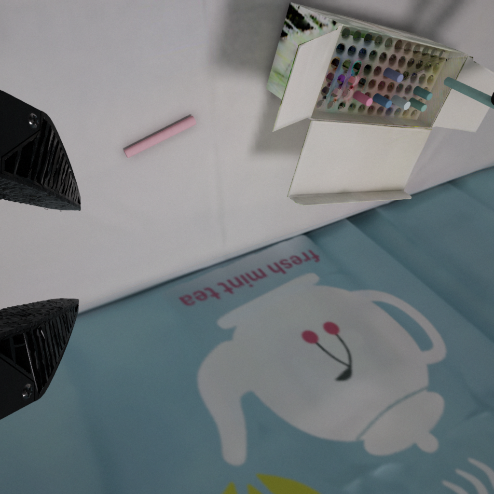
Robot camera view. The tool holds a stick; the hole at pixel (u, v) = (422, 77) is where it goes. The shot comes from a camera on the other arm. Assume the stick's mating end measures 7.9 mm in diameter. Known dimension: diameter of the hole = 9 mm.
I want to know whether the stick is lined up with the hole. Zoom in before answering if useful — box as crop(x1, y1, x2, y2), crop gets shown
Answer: crop(394, 10, 494, 110)
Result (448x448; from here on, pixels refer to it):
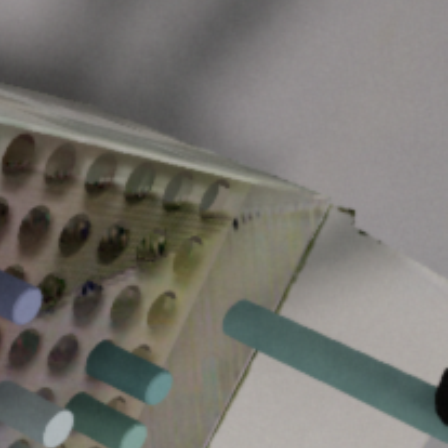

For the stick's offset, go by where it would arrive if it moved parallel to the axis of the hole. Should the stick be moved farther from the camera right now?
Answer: No

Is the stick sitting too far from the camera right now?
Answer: Yes
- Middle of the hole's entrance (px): (125, 304)
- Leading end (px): (234, 316)
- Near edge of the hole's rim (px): (114, 299)
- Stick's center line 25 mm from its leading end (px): (325, 359)
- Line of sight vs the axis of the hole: 54 degrees
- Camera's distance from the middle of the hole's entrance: 51.7 cm
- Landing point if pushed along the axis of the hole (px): (147, 277)
